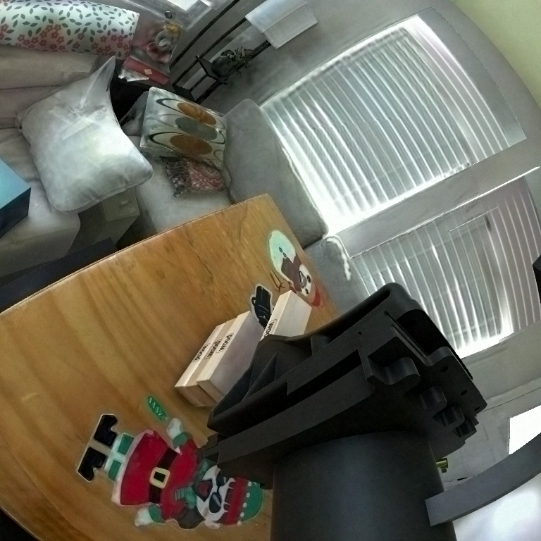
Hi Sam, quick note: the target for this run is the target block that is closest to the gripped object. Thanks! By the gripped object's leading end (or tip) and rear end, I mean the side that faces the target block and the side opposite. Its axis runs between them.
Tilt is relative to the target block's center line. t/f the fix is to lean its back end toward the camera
false
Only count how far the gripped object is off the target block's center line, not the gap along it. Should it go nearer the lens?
Yes
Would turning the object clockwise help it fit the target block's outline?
Yes.
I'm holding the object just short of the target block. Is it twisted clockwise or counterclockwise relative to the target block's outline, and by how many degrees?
Counterclockwise, 9.7 degrees.
